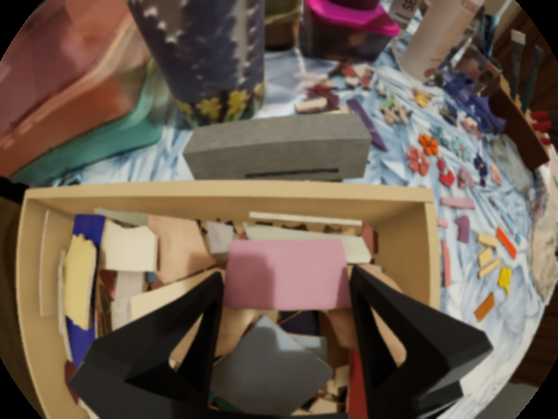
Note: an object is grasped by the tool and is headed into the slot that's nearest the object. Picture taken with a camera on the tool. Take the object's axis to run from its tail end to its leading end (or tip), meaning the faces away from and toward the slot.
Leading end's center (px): (286, 240)
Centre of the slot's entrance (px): (291, 172)
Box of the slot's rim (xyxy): [244, 168, 338, 178]
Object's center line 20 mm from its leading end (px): (286, 271)
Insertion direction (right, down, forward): [0.01, -0.78, 0.62]
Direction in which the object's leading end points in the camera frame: [0.01, -0.79, 0.61]
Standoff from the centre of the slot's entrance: 53 mm
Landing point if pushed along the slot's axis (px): (285, 180)
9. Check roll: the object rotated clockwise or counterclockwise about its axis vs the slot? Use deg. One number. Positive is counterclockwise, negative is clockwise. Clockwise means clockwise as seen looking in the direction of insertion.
-4
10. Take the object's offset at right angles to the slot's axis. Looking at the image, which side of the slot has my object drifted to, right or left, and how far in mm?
Left, 5 mm
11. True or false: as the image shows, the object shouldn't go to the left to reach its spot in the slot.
True
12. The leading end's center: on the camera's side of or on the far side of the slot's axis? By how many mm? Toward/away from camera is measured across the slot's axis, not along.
Far side, 7 mm
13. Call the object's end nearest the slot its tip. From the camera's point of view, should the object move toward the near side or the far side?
Toward the near side.
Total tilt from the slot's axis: 1 degree
